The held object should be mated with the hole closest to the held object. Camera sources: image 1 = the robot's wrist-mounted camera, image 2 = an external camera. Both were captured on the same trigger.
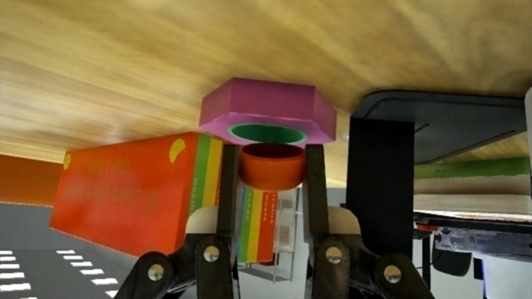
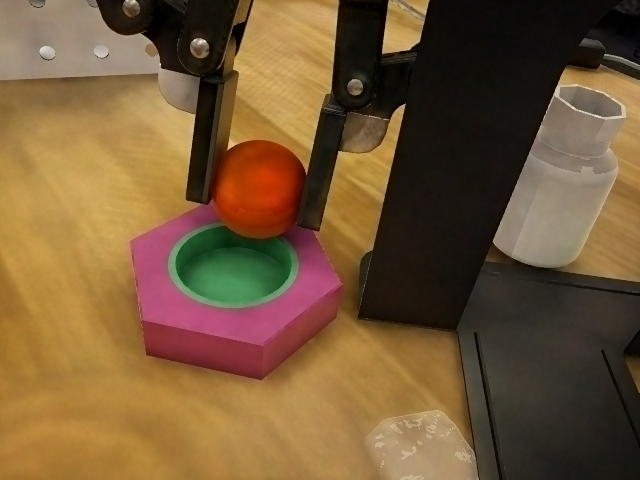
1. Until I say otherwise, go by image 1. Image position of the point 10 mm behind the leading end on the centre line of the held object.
(271, 172)

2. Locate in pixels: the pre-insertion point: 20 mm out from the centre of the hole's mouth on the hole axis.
(263, 175)

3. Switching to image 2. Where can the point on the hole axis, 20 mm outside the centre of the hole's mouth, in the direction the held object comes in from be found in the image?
(235, 208)

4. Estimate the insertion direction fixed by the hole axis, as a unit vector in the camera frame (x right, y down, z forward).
[-0.11, 0.77, 0.63]

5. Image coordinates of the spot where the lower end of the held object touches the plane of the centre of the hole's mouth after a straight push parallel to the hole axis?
(258, 224)

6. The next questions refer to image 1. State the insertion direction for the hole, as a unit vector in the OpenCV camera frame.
[0.09, -0.98, 0.20]

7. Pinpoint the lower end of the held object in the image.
(272, 149)

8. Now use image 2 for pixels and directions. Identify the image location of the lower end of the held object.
(259, 197)

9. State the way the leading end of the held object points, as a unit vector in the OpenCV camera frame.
[-0.09, 0.41, 0.91]

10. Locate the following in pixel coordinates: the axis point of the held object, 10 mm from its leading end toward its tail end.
(259, 181)

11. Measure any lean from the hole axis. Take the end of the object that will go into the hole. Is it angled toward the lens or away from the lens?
Away from the lens

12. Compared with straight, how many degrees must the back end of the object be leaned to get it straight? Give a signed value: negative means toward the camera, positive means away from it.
+26°

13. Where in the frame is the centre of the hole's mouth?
(234, 260)

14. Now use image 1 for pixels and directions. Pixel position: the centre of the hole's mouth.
(267, 135)

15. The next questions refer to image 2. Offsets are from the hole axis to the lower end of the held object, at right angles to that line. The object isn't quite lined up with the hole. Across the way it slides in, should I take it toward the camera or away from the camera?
toward

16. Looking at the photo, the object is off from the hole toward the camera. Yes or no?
No

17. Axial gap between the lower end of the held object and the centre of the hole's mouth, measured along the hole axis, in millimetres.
11 mm

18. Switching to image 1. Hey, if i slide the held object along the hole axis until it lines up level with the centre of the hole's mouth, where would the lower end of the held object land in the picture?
(274, 124)
